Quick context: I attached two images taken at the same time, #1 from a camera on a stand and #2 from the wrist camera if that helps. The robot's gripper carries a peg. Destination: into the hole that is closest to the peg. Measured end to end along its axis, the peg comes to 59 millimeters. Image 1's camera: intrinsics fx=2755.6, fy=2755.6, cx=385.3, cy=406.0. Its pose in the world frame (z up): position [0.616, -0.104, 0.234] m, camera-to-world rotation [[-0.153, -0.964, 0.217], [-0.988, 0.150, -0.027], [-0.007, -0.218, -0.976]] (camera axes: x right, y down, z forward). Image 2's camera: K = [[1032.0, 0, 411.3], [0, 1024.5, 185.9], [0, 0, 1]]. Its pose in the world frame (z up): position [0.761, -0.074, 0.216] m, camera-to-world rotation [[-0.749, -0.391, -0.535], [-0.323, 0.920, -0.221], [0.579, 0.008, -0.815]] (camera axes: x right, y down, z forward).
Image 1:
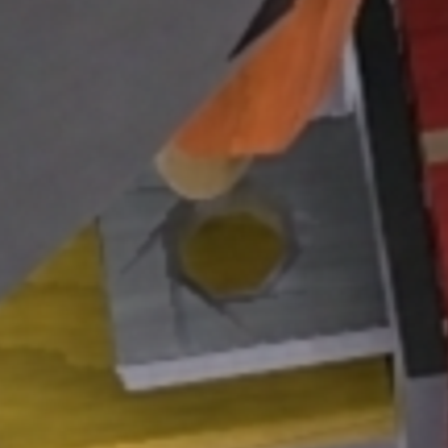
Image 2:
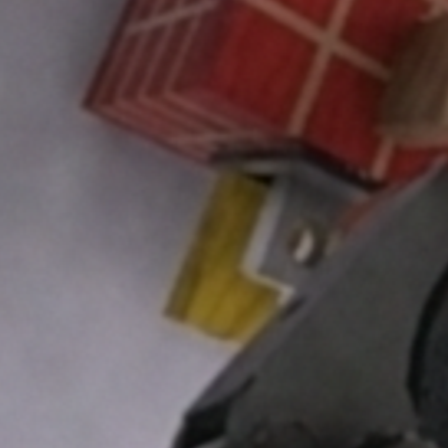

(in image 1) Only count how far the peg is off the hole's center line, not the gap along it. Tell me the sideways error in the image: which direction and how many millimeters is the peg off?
Left, 1.3 mm

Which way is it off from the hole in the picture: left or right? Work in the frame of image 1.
Left

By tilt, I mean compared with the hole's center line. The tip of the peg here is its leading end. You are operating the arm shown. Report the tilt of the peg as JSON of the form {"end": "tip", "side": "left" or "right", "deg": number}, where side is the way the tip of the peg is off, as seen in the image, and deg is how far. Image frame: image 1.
{"end": "tip", "side": "left", "deg": 11.3}

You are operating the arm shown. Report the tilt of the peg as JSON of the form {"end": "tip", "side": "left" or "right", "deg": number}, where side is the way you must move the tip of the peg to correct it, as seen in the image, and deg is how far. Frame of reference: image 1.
{"end": "tip", "side": "right", "deg": 11.3}

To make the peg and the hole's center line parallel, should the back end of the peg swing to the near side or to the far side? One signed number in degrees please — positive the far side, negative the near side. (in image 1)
-7.2

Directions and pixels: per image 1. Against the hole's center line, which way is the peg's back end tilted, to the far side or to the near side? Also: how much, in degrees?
far side, 7.2 degrees

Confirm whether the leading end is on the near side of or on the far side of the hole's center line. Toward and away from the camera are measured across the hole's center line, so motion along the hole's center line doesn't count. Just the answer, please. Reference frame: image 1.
far side

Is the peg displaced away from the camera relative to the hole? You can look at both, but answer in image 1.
Yes
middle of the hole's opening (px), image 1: [229, 239]
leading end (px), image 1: [195, 178]
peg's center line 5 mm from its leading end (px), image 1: [203, 143]
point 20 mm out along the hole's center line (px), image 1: [209, 150]
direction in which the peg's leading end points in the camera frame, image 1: [-0.16, 0.37, 0.91]
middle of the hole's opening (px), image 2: [309, 244]
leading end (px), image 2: [333, 252]
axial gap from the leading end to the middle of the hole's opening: 11.2 mm
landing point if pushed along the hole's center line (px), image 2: [302, 249]
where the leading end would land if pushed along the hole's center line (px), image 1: [207, 226]

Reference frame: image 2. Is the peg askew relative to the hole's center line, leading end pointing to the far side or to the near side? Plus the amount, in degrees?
Unclear from this view: probably between 10.0 degrees to the near side and 30.0 degrees to the far side. A closer look or another angle would help.

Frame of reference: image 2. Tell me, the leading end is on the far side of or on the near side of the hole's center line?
near side
